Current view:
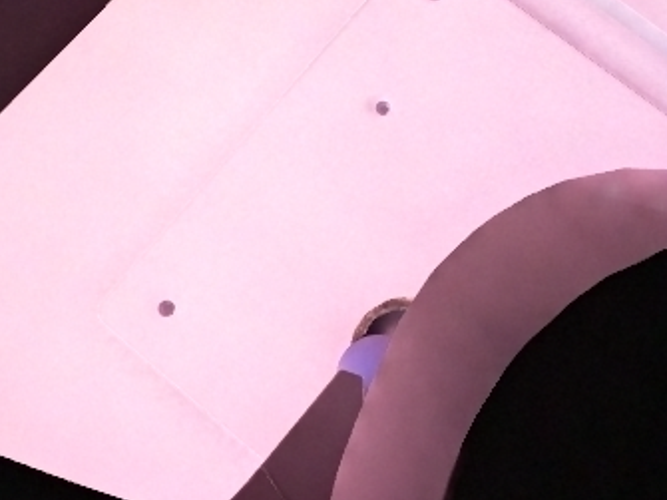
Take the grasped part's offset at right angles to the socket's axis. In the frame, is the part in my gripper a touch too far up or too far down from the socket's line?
down
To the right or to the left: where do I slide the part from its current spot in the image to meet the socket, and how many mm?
To the right, 5.6 mm
